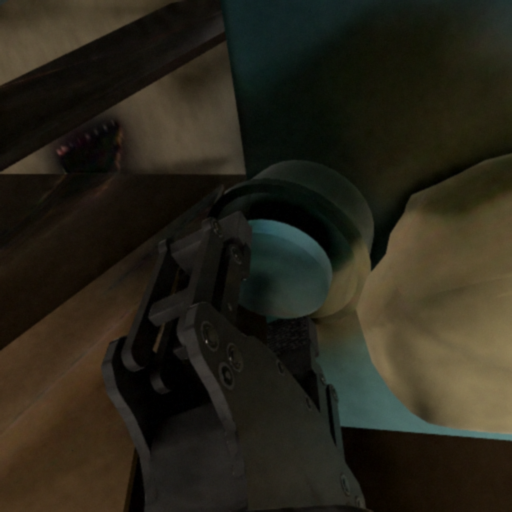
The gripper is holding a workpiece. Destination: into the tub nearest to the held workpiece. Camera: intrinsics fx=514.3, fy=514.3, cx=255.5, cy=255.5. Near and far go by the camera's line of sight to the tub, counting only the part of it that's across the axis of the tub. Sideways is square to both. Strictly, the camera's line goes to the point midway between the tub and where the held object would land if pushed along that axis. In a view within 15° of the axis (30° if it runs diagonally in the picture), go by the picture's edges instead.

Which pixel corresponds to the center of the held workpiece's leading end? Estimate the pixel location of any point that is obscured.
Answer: [275, 261]

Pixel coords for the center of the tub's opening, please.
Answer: [281, 260]

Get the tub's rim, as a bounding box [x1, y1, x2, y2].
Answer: [213, 193, 357, 317]

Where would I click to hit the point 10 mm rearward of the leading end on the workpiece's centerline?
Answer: [268, 280]

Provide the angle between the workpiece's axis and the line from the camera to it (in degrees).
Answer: 48

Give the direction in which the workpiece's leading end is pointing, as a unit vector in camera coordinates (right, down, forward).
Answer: [0.30, -0.68, 0.67]

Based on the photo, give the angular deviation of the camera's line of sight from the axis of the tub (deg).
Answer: 46

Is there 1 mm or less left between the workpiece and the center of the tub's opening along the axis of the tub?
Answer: No

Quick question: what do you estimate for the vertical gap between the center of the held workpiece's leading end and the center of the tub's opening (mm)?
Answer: 13.0

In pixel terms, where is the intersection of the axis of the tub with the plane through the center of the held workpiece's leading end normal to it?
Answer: [268, 280]

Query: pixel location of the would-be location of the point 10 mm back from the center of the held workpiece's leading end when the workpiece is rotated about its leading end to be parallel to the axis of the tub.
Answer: [264, 278]

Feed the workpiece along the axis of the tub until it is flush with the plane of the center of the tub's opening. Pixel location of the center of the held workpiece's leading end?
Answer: [289, 241]

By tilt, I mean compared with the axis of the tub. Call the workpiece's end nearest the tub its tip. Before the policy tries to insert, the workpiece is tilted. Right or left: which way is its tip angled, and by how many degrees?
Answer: Left, 8 degrees

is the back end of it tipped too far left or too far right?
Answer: right

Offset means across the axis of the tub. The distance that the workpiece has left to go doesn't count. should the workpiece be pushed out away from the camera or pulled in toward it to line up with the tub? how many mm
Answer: pushed out away from the camera, 11.1 mm
